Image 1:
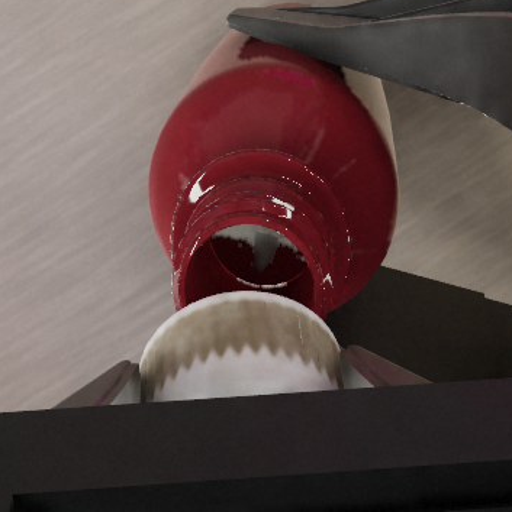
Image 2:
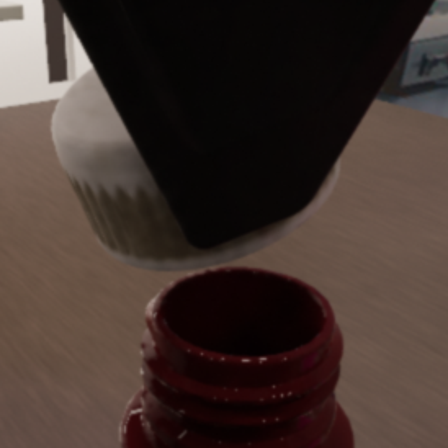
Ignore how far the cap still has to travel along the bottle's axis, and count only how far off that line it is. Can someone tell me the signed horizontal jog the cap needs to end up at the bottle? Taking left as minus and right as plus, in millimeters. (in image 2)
+4 mm

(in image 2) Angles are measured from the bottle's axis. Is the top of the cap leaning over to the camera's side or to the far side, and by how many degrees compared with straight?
To the camera's side, 13 degrees.

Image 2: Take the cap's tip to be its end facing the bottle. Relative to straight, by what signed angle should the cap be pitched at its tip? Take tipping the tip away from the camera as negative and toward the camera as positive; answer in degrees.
+13°

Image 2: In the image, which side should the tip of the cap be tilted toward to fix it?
Left

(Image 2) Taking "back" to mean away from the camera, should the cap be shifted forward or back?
back

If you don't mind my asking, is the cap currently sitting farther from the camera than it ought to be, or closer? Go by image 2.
closer
